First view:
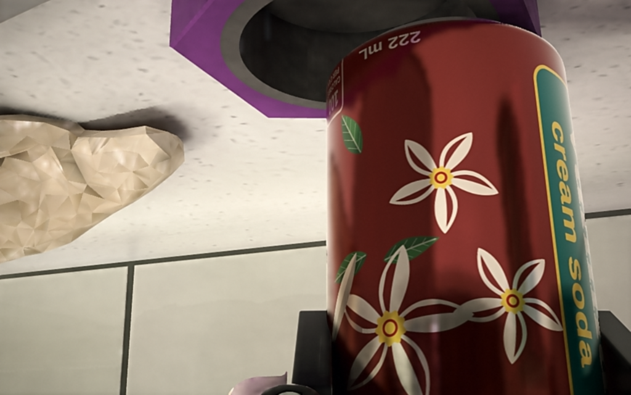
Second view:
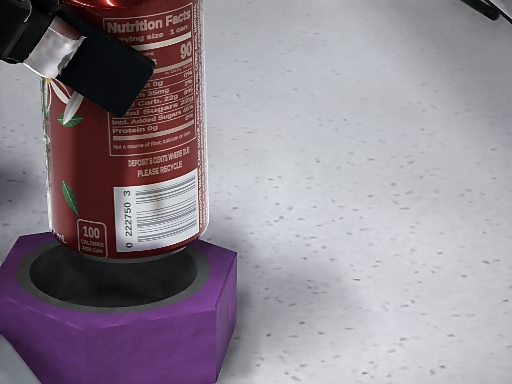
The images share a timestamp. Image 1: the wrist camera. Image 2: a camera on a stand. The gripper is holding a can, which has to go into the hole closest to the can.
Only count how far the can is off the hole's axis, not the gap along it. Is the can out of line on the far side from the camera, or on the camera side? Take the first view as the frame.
On the far side from the camera, 5.6 mm.
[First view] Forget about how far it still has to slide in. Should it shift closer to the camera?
Yes
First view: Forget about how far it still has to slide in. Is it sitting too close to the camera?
No
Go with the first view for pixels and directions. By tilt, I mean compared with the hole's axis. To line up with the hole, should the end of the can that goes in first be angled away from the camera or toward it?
toward
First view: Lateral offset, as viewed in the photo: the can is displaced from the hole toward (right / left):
Right
